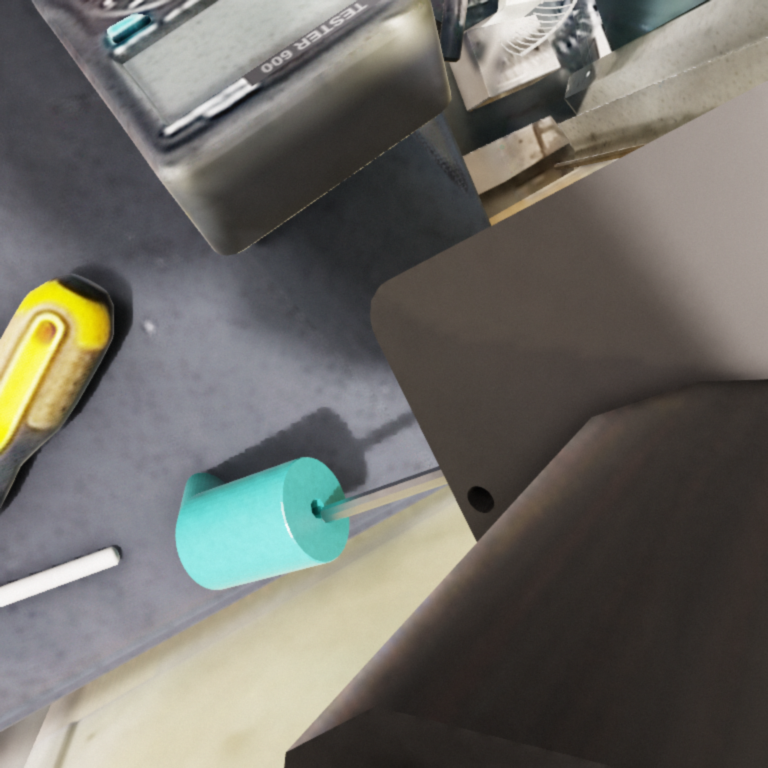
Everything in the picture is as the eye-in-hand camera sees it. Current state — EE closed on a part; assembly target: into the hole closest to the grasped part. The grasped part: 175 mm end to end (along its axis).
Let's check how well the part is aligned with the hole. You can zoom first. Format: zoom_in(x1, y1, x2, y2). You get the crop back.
zoom_in(300, 460, 410, 570)
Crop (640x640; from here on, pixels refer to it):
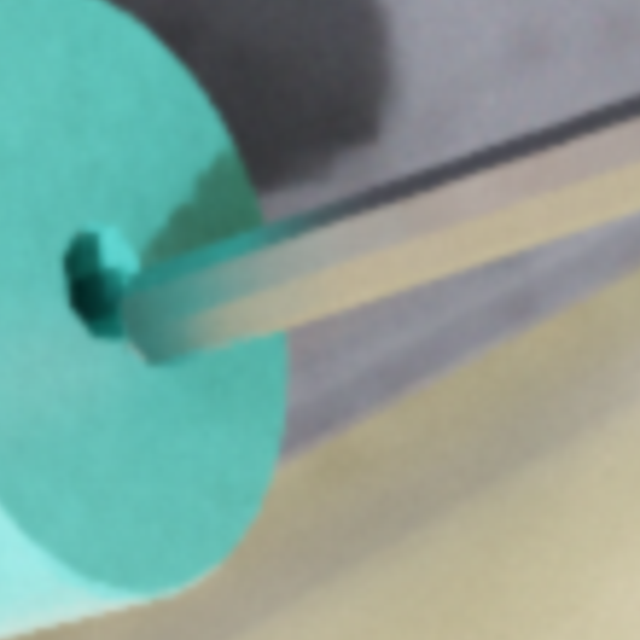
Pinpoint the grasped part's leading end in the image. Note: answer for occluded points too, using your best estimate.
(138, 324)
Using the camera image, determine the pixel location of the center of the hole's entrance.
(104, 281)
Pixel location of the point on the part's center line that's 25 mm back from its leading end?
(554, 179)
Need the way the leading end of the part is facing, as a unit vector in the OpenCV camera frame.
[-0.83, 0.36, 0.42]
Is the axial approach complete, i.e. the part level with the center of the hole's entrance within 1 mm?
Yes
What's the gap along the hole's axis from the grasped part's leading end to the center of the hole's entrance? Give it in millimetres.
0.1 mm
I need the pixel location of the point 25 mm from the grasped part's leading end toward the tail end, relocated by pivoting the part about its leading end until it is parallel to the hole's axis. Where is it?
(550, 203)
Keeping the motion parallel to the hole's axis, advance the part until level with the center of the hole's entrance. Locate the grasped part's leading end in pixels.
(137, 325)
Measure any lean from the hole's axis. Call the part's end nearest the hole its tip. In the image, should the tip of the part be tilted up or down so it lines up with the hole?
up
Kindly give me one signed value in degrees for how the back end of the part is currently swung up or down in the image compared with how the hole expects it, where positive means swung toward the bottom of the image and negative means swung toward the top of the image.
-2.3°
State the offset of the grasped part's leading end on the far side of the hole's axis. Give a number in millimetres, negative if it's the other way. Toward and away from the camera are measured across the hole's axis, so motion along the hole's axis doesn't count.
1.7
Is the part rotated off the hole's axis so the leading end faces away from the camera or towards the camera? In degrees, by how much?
Towards, 2.4°
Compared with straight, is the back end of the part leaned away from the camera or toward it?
Away from the camera
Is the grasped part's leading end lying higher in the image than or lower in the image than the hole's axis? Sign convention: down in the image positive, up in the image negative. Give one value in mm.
2.5
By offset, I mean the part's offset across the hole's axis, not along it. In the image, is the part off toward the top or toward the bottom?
Bottom
